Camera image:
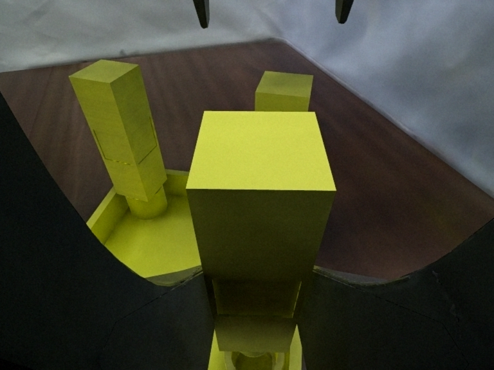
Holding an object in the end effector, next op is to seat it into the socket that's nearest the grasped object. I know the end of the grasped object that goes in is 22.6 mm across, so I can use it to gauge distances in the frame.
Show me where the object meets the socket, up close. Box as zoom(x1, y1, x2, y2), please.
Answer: zoom(190, 190, 370, 370)
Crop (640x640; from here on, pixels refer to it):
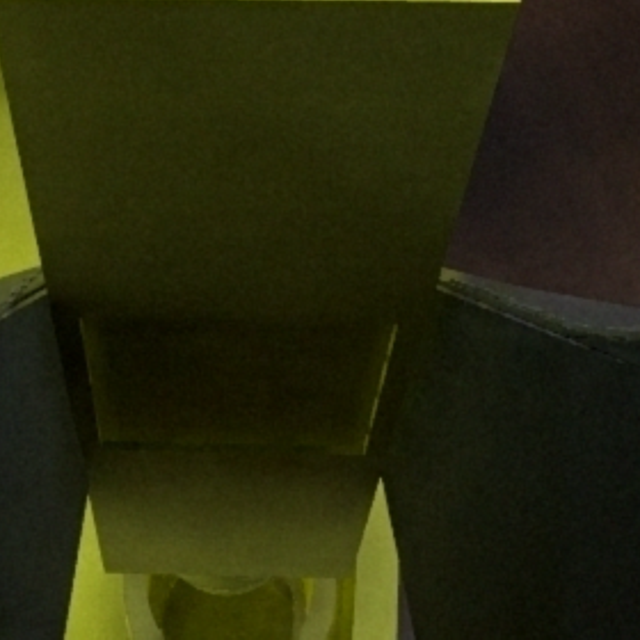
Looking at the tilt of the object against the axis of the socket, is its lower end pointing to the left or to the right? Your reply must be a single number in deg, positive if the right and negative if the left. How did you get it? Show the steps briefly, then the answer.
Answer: Lower end at (226, 519)
50 mm back along its center line: (232, 362)
If it were straight, that would be at (233, 352)
The difference has a component of 0.7 px to the left
At about 8.7 px/mm, that's 0.7 / 8.7 = 0.1 mm
Its tail end leans asin(0.1 / 50) = 0° that way
Answer: 0
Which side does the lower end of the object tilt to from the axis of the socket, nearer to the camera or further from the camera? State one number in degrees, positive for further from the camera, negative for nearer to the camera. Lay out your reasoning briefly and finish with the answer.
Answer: If it were straight, the object would be seen about 20° from end-on
It's seen about 19° from end-on
Its tail end leans 20 - 19 = 1° nearer to the camera, so its lower end points further from the camera
Answer: 1
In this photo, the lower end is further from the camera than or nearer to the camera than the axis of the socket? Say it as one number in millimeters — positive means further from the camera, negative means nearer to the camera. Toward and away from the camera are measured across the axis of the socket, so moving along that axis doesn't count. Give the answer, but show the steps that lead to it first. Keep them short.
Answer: Lower end at (226, 519), socket at (229, 577)
Gap along the axis ≈ 8.6 mm
Pushed straight in, it lands at (225, 541)
Its miss has a component of 35.9 px further from the camera
Scale that way ≈ 7.13 px/mm
Offset = 35.9 / 7.13 = 5.0 mm
Answer: 5.0
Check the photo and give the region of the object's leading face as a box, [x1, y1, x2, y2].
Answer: [156, 449, 295, 597]
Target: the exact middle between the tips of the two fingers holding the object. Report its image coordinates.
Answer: (231, 241)
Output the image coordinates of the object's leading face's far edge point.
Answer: (229, 448)
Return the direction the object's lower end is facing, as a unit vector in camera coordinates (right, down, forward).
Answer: [0.00, 0.72, 0.70]
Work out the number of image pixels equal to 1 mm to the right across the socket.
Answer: 6.7
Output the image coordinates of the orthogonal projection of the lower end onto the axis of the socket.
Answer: (230, 557)
